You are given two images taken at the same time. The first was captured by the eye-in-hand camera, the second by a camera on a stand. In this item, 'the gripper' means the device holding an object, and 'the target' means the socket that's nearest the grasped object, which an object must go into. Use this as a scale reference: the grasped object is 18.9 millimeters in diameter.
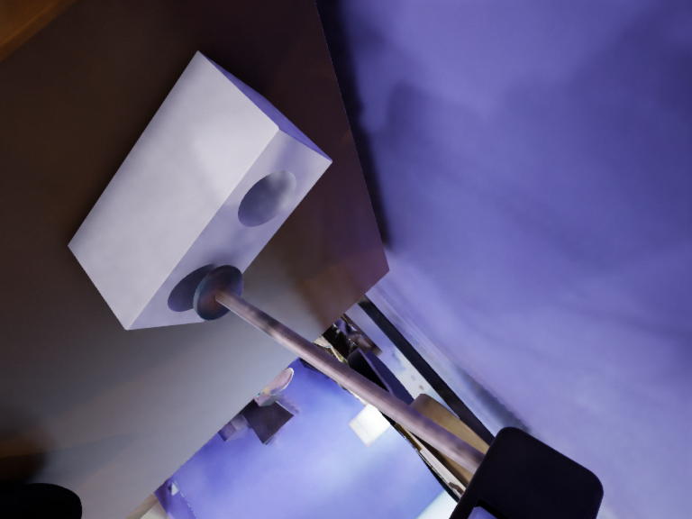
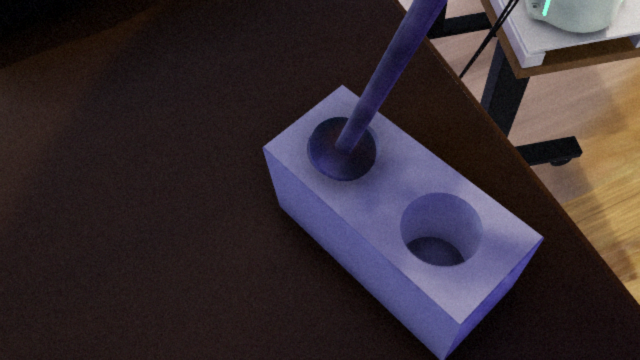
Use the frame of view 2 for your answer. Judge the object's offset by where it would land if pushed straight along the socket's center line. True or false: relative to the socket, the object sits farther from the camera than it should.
False
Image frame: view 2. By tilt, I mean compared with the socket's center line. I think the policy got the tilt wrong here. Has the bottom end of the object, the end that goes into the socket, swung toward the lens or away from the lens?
away
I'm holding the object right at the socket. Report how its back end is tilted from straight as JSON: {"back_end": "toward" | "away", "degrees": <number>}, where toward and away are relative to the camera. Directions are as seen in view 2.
{"back_end": "toward", "degrees": 11}
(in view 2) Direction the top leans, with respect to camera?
Toward the camera.
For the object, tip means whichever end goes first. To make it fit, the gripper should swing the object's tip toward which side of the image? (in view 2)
Right
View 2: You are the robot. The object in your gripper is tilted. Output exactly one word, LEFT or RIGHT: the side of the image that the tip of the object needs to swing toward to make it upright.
RIGHT
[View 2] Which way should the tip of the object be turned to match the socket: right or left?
Right
